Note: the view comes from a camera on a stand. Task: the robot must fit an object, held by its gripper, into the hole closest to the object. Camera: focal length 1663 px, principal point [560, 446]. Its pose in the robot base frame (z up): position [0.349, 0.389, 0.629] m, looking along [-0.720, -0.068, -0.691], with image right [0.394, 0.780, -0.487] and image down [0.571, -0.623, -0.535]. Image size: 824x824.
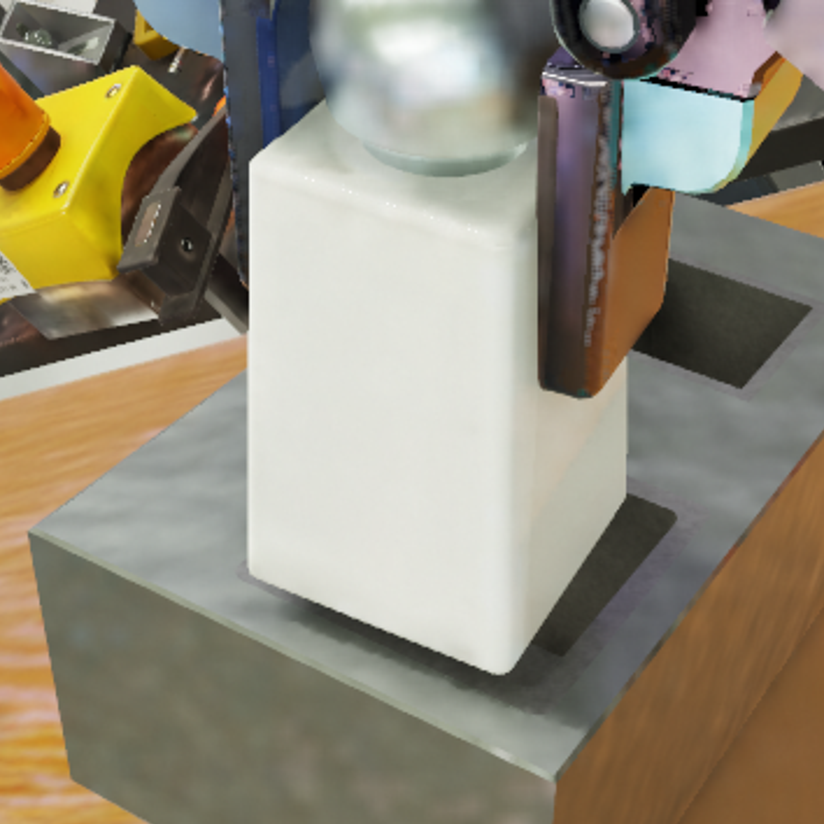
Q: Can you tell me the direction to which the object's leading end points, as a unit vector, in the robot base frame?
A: [-0.07, -0.55, -0.83]

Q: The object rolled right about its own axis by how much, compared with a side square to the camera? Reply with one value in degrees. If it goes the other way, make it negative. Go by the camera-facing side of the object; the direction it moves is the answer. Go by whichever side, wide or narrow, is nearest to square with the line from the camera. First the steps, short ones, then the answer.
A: Across its leading end, its midline runs from [321, 488] to [571, 583]
Square to the camera, that would run from [300, 535] to [584, 534]
So it's rolled about 28° left
So: -28

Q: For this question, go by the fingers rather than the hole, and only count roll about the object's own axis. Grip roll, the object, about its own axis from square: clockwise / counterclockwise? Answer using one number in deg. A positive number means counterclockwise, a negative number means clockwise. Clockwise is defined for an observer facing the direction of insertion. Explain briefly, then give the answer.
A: Across its leading end, its midline runs from [321, 488] to [571, 583]
Square in the fingers, that would run from [319, 490] to [572, 581]
So it's rolled about 1° clockwise
So: -1

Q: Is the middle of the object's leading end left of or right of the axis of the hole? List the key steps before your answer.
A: Leading end at [443, 534], hole at [480, 541]
Gap along the axis ≈ 5.7 mm
Pushed straight in, it lands at [442, 569]
Its miss has a component of 37.3 px left
Scale that way ≈ 7.95 px/mm
Offset = 37.3 / 7.95 = 4.7 mm
So: Left

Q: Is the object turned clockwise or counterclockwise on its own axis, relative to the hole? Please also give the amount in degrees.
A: Counterclockwise, 5°

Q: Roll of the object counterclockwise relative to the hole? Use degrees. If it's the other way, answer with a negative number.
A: 5

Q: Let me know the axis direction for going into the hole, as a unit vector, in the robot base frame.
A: [0.00, -0.58, -0.81]

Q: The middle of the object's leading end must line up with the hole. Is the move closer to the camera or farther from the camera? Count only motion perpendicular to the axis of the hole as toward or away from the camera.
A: Farther

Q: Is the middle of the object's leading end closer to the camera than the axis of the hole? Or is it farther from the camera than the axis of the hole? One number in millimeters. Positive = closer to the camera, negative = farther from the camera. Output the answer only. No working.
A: 5.7

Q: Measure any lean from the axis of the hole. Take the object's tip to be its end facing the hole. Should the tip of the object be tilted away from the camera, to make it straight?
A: No

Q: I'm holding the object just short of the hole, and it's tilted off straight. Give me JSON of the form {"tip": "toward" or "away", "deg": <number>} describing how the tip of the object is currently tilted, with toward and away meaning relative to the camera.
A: {"tip": "away", "deg": 4}

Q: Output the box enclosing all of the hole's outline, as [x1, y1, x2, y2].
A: [266, 417, 682, 691]

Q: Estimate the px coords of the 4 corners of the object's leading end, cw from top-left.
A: [390, 410], [629, 495], [506, 682], [243, 577]

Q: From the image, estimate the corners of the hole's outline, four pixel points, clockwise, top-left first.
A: [266, 569], [437, 417], [682, 514], [533, 691]

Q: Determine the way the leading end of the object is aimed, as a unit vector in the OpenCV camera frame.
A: [-0.05, 0.75, 0.66]

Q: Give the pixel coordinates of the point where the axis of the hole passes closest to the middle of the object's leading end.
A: [482, 506]

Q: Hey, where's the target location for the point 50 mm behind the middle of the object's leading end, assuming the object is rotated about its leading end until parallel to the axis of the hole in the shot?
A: [450, 168]
